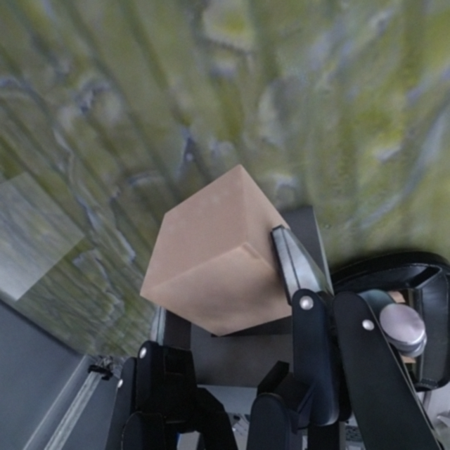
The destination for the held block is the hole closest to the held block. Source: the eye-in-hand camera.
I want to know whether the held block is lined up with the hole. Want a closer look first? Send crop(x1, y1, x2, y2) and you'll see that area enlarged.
crop(160, 190, 400, 430)
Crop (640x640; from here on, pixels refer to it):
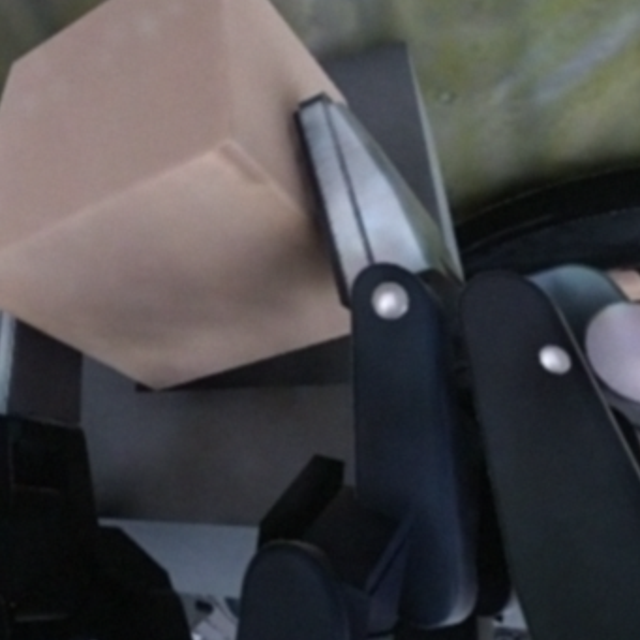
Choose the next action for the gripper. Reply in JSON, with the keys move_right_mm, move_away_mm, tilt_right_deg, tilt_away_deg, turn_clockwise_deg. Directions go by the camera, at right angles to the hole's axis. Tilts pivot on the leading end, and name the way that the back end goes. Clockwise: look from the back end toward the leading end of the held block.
{"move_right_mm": -2.3, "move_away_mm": 2.4, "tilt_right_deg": 14, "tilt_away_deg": 4, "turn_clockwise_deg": 6}
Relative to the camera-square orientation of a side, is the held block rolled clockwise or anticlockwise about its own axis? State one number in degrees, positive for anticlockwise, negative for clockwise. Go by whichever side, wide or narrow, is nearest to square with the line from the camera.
-35.6
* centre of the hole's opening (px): [265, 272]
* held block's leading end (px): [256, 237]
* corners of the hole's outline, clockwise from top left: [179, 203], [380, 168], [403, 381], [133, 392]
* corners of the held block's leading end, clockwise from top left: [161, 186], [346, 99], [410, 318], [155, 392]
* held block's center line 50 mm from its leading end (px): [124, 122]
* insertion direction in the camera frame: [0.42, 0.76, 0.49]
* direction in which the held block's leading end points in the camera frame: [0.60, 0.59, 0.54]
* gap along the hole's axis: 14.9 mm
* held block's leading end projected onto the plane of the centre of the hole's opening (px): [277, 274]
